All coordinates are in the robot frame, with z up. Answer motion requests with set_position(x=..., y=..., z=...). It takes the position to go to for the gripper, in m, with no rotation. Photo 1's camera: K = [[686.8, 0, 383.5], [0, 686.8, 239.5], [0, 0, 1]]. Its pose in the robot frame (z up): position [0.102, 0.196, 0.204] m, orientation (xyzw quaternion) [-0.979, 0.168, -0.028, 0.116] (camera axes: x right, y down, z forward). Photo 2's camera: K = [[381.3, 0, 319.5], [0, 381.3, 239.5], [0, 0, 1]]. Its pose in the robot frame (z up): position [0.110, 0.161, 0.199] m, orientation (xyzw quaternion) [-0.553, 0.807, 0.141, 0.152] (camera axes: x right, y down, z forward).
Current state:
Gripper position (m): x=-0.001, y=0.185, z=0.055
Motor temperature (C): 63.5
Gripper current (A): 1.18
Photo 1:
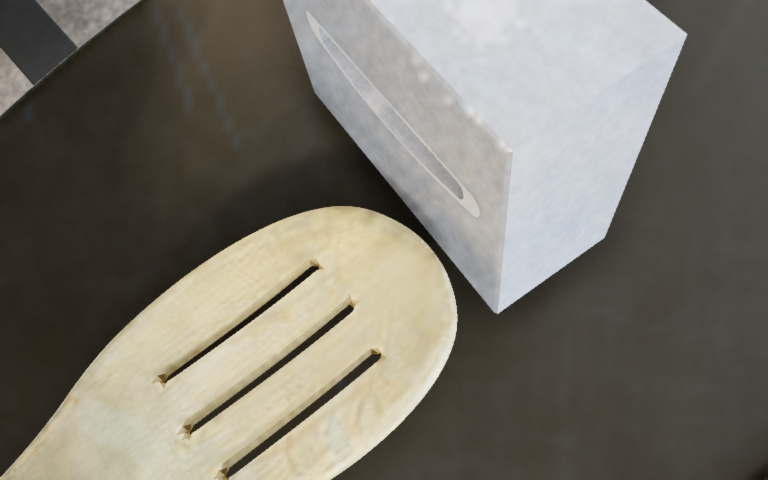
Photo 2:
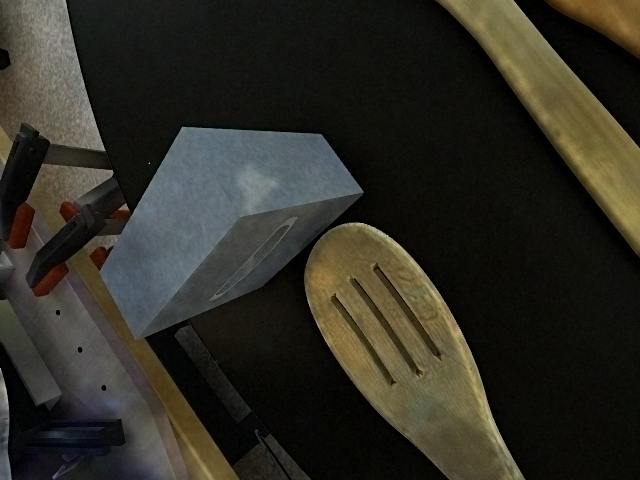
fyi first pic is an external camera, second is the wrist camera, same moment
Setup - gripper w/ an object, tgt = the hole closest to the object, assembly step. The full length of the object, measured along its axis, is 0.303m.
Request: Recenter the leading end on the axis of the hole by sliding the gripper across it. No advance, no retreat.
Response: set_position(x=-0.009, y=0.213, z=0.067)
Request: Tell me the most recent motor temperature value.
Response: 63.5 C
